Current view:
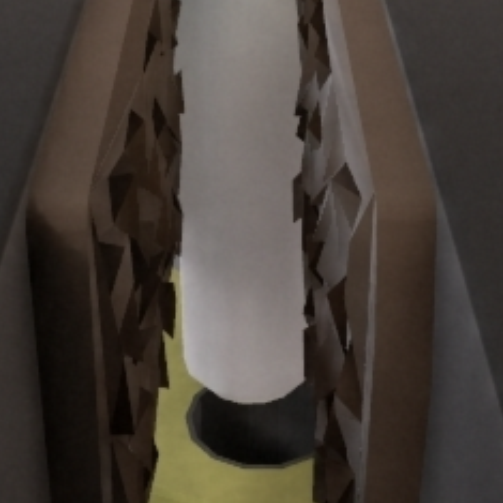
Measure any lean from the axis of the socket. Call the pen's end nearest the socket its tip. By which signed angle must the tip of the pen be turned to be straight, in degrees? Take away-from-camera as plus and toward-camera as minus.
+4°

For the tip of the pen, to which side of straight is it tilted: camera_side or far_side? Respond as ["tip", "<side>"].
["tip", "camera_side"]

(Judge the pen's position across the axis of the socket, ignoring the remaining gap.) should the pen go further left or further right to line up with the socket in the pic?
further right

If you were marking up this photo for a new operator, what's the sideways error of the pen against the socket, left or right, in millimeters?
Left, 0.8 mm

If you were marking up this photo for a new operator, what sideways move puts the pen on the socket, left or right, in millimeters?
Right, 0.8 mm
